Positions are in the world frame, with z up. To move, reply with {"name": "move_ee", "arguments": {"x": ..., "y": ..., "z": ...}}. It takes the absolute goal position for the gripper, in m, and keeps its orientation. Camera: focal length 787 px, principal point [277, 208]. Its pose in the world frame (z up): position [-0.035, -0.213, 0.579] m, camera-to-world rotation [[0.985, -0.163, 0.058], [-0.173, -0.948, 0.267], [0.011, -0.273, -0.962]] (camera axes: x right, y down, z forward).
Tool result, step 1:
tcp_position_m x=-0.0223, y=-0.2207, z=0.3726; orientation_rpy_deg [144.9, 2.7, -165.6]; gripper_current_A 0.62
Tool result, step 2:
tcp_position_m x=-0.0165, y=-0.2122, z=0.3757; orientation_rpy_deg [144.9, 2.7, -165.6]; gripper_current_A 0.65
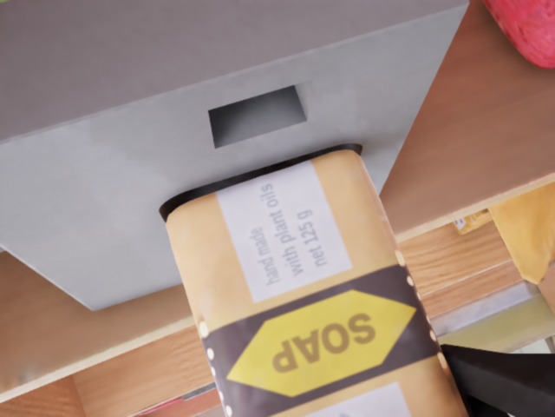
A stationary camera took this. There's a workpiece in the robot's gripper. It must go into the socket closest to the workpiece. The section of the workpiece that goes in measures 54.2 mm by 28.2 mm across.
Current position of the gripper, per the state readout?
x=-0.0165, y=-0.2122, z=0.3757
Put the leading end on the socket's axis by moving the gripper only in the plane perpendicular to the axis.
{"name": "move_ee", "arguments": {"x": -0.0157, "y": -0.2121, "z": 0.3702}}
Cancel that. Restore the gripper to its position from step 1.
{"name": "move_ee", "arguments": {"x": -0.0223, "y": -0.2207, "z": 0.3726}}
